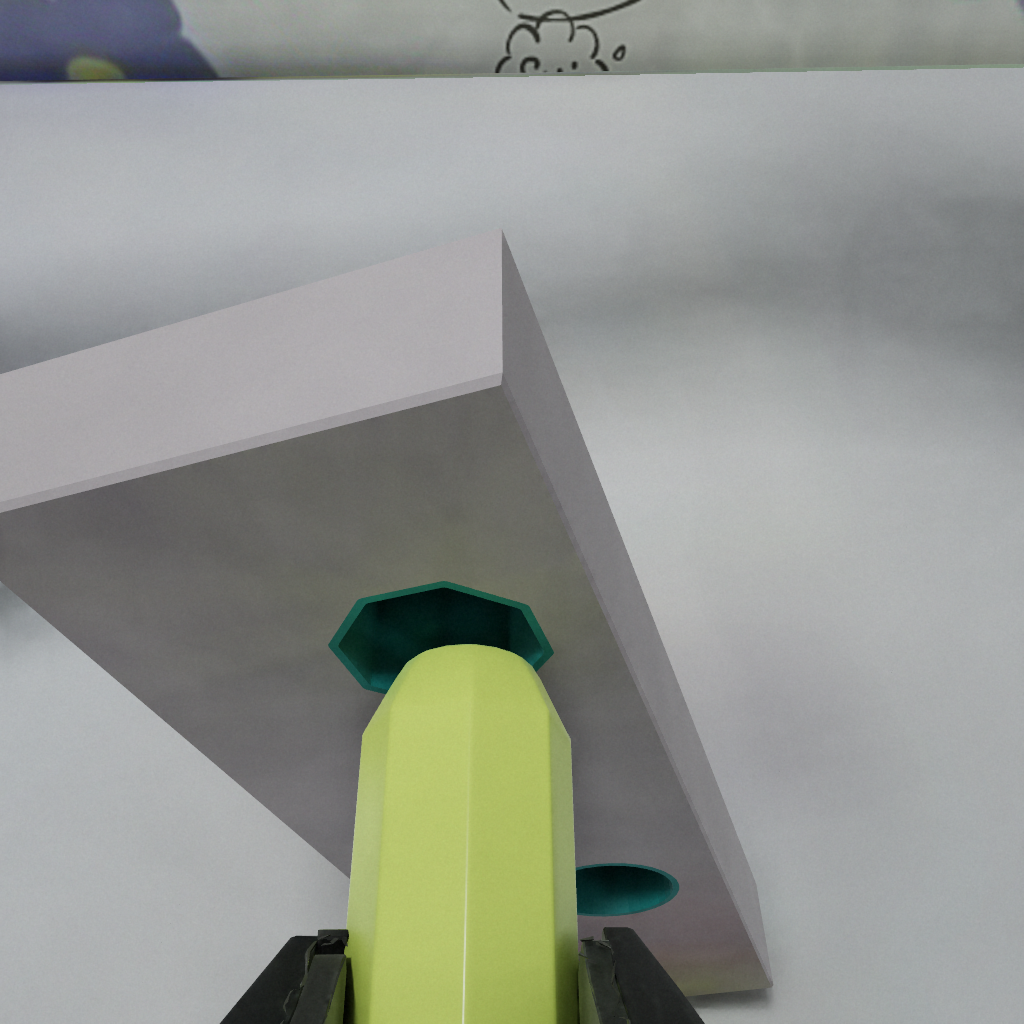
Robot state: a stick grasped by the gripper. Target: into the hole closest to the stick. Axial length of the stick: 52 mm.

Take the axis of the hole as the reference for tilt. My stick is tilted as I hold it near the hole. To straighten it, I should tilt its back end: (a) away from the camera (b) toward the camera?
b
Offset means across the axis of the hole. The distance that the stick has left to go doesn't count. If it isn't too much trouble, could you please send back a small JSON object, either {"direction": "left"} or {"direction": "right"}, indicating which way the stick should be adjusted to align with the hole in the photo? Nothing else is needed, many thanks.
{"direction": "left"}
